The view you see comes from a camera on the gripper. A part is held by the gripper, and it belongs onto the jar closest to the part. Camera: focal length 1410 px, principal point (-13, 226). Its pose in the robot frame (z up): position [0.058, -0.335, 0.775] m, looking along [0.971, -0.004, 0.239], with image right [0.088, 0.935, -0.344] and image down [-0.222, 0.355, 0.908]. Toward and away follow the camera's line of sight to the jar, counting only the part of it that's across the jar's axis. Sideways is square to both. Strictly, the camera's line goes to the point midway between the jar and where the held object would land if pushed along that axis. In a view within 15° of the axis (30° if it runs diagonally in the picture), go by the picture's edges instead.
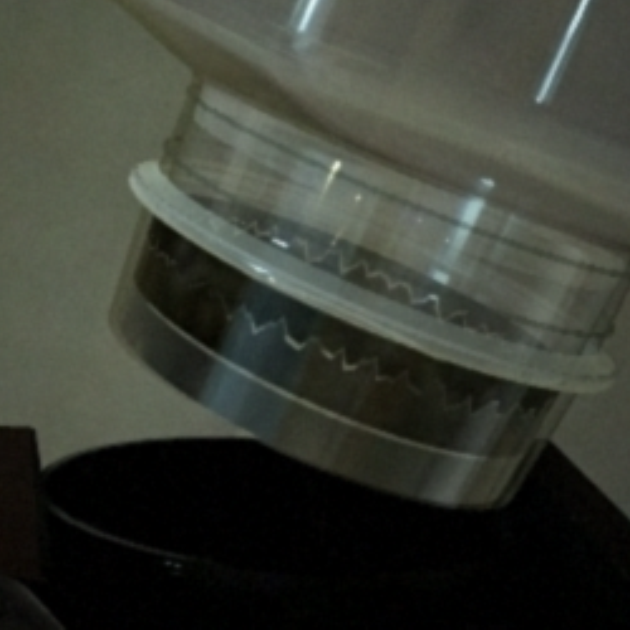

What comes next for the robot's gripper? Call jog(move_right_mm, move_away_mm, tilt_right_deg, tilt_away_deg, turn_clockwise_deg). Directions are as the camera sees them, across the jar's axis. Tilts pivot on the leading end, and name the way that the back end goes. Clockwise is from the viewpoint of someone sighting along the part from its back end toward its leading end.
jog(-1.6, 6.9, -21, 3, 0)
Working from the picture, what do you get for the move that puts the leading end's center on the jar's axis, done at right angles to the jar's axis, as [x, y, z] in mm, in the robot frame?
[7.1, 0.2, 0.0]
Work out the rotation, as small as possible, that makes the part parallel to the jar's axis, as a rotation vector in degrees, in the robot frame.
[19, 8, 0]
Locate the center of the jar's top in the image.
(306, 394)
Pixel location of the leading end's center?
(277, 494)
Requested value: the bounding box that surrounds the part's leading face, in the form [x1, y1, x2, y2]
[31, 435, 543, 579]
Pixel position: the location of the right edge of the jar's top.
(517, 490)
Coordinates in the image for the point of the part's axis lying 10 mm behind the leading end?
(273, 582)
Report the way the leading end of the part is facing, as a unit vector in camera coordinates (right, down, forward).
[0.03, -1.00, -0.09]
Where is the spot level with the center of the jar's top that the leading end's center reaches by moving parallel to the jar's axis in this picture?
(313, 415)
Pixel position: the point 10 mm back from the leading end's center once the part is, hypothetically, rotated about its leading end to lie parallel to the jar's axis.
(242, 571)
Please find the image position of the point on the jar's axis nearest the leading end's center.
(272, 470)
